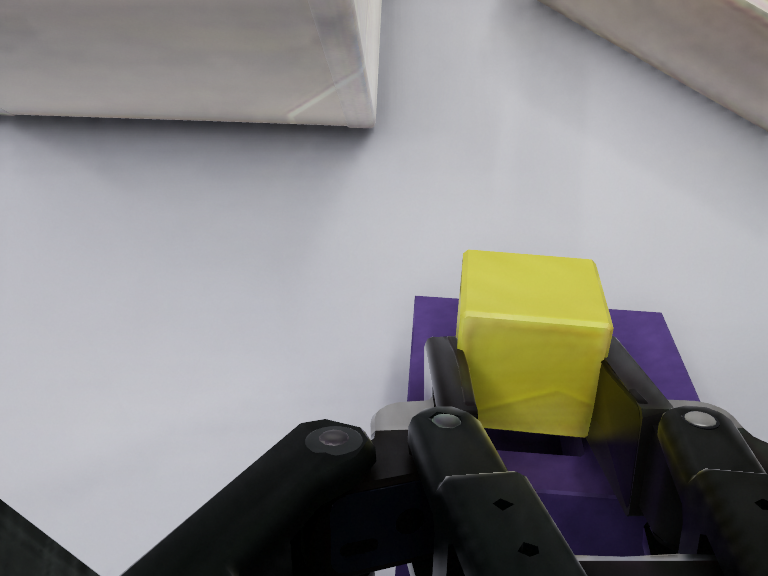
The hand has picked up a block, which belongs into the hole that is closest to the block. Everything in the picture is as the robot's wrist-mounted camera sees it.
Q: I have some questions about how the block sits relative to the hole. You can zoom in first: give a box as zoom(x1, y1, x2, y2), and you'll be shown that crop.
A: zoom(410, 240, 700, 530)
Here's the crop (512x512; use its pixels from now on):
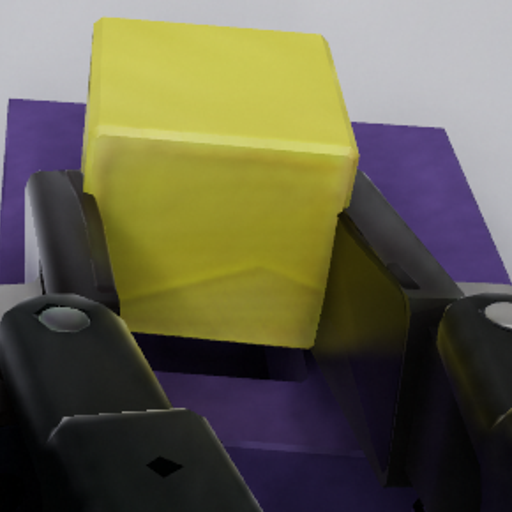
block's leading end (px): (189, 272)
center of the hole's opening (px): (173, 295)
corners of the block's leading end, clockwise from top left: (77, 200), (293, 220), (317, 355), (70, 330)
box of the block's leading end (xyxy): [70, 200, 317, 355]
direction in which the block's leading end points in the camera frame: [-0.03, 0.86, 0.51]
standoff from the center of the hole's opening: 4.6 mm
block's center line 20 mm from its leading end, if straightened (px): (209, 147)
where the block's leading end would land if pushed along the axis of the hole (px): (184, 298)
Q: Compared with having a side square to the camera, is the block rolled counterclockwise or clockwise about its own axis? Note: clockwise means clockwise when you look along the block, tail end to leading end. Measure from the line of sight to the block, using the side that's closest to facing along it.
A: counterclockwise
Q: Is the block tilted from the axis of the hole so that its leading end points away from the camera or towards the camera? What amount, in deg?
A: 1 degree towards
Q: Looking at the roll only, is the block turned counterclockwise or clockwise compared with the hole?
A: clockwise
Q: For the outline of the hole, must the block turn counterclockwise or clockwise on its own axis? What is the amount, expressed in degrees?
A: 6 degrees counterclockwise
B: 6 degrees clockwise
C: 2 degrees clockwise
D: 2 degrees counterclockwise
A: D
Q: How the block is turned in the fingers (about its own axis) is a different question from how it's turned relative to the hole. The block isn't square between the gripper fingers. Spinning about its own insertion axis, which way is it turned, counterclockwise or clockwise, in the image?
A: clockwise
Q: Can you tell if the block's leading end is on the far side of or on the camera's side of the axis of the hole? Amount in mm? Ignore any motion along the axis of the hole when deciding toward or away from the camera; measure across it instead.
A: 0.1 mm to the camera's side
